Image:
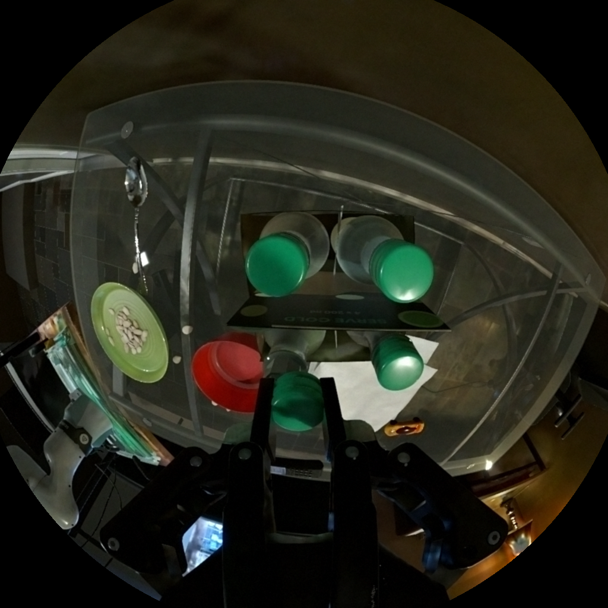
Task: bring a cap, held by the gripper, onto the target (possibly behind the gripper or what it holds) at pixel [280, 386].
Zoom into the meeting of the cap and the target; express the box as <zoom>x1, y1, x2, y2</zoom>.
<zoom>220, 340, 360, 480</zoom>
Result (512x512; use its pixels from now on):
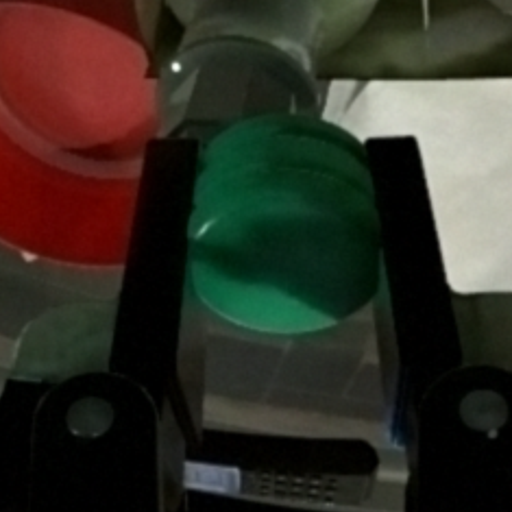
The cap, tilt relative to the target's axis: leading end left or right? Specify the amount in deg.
4° left
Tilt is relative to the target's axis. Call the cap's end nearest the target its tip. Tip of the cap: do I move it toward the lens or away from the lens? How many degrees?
Toward the lens, 4°
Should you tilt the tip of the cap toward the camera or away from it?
toward
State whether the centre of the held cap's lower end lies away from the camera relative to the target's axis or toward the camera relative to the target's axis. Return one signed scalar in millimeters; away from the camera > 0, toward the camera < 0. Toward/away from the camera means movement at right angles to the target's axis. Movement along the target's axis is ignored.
-3.1
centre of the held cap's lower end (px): (286, 187)
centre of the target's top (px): (221, 170)
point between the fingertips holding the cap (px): (285, 183)
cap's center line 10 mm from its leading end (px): (286, 236)
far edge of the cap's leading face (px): (274, 252)
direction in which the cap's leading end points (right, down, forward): [-0.01, -0.30, 0.95]
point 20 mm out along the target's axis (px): (198, 274)
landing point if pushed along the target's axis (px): (289, 166)
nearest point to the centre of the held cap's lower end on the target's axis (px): (217, 191)
